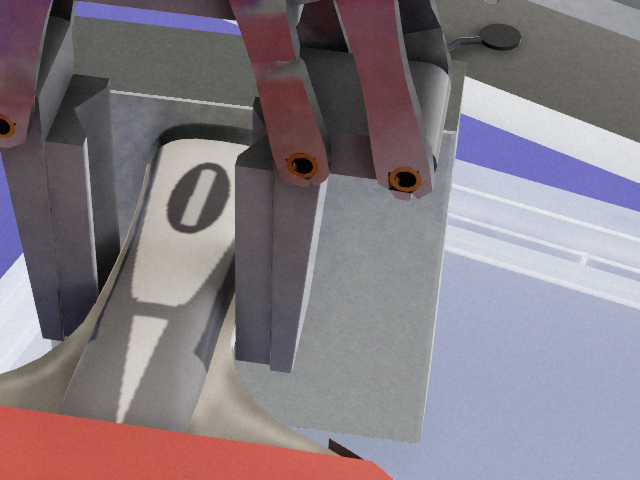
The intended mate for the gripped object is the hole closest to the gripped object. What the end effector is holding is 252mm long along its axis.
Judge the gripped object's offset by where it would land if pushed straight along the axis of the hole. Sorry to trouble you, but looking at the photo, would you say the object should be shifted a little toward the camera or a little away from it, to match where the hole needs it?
toward
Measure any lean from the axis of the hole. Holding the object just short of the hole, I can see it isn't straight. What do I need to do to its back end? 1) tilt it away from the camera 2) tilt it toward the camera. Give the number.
1
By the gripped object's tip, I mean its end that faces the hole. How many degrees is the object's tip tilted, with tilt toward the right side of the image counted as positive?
3°
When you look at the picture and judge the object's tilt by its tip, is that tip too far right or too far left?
The tip is too far right.
